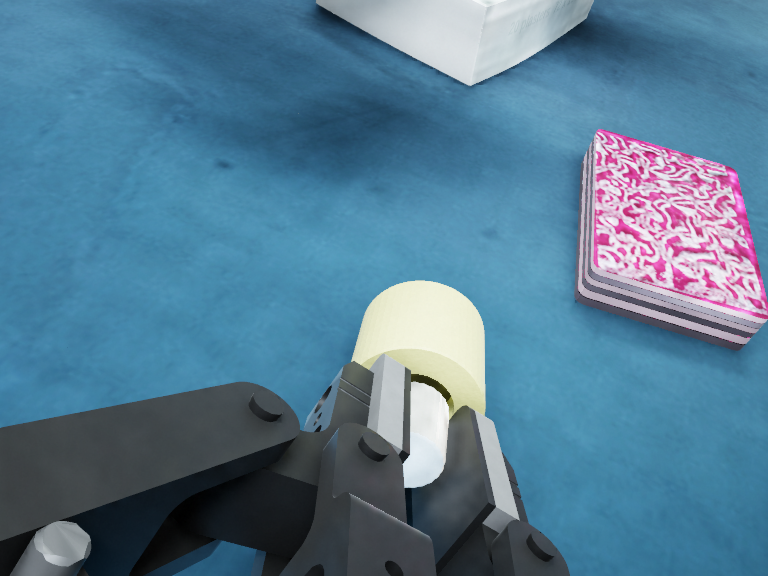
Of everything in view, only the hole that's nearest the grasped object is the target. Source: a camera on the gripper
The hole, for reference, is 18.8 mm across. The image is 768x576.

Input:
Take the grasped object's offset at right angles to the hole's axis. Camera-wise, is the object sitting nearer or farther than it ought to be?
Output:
nearer

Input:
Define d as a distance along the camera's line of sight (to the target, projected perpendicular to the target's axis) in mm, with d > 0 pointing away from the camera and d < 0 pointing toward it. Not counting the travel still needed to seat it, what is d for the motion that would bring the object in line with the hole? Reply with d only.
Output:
2.7
